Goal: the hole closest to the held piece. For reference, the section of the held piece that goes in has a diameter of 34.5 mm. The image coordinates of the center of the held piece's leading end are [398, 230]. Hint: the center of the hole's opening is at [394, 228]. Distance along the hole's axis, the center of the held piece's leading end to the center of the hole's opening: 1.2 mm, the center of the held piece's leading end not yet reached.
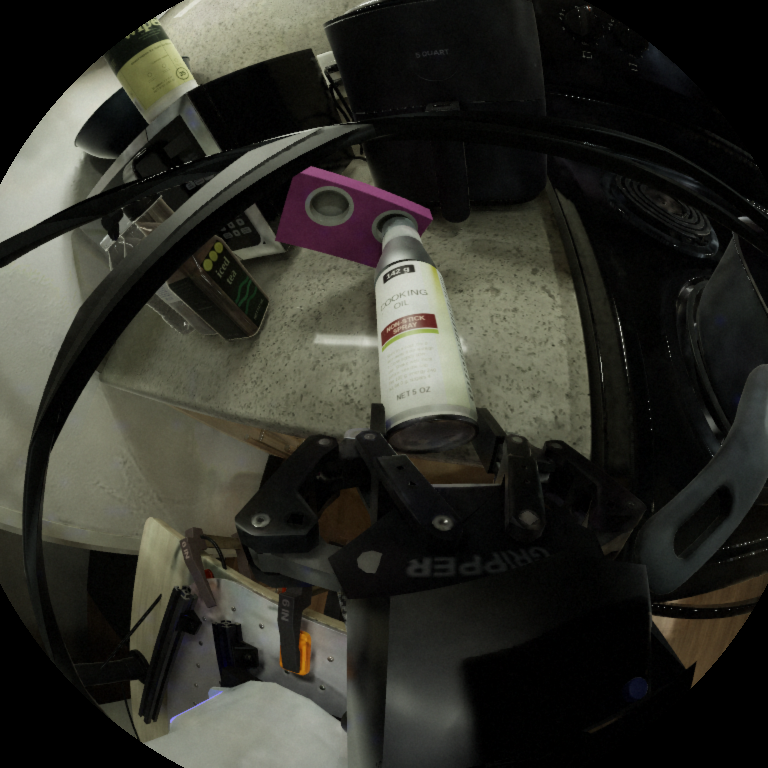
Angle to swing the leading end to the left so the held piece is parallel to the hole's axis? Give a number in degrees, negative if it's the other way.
-1
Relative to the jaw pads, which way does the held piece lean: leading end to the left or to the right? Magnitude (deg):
left, 5°
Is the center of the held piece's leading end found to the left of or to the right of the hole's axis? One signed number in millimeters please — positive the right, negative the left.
4
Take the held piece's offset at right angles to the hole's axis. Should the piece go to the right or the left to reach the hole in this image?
The left
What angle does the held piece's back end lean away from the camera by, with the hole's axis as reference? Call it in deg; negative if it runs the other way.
-4
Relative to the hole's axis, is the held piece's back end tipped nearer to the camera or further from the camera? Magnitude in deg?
nearer, 4°
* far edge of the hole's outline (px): [396, 243]
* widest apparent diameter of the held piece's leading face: 34 px
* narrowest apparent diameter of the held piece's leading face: 28 px
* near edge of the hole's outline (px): [392, 213]
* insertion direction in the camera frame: [-0.04, -0.89, 0.45]
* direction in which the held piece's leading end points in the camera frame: [-0.05, -0.86, 0.51]
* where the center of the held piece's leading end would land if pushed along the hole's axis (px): [398, 229]
